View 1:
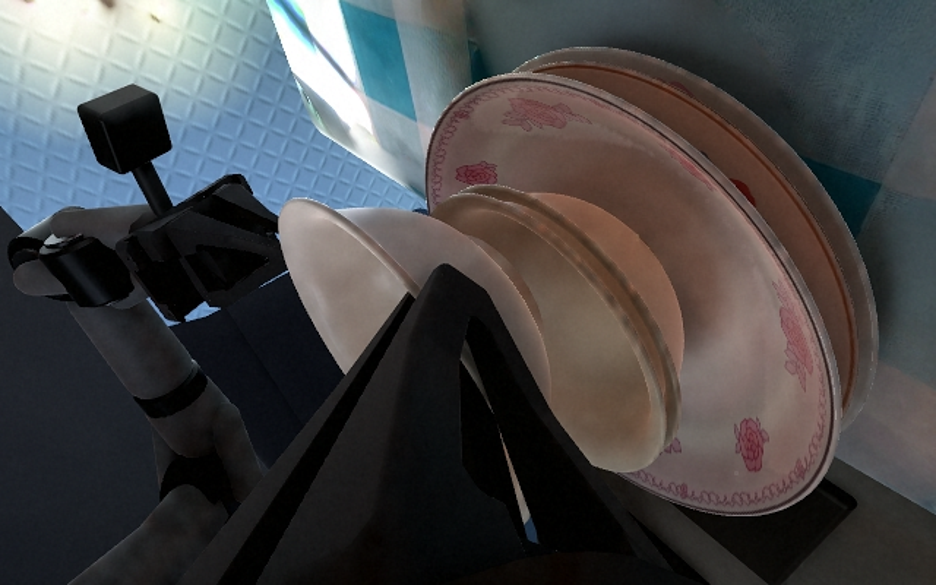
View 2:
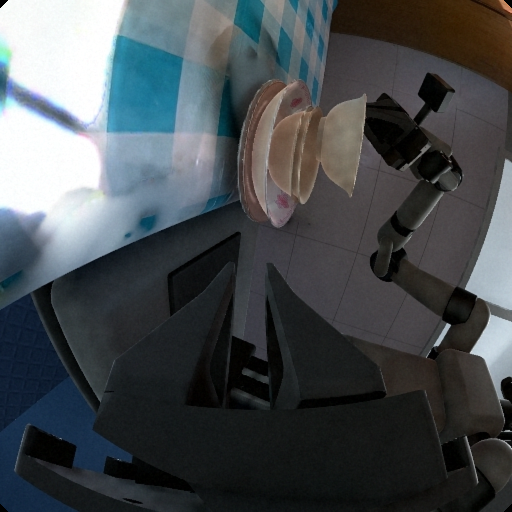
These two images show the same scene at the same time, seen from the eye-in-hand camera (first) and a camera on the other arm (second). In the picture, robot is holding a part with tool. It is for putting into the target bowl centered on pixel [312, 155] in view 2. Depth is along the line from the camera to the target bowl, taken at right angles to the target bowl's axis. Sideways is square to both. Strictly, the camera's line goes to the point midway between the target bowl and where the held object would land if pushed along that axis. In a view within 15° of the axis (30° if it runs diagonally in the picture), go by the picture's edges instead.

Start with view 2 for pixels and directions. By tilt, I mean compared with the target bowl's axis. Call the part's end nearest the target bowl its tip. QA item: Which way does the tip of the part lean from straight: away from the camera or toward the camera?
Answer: The tip leans 3° toward the camera.
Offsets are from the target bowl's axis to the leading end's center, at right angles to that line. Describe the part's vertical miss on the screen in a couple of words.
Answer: Too far up
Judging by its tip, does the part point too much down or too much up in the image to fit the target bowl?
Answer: down
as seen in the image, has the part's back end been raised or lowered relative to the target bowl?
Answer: it's been raised.
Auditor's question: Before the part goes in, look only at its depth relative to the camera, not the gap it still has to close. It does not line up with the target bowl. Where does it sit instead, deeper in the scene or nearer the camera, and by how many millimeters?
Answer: Nearer the camera, 8.9 mm
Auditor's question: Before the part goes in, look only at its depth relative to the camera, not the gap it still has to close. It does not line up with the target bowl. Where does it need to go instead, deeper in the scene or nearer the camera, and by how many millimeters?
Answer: Deeper in the scene, 8.9 mm
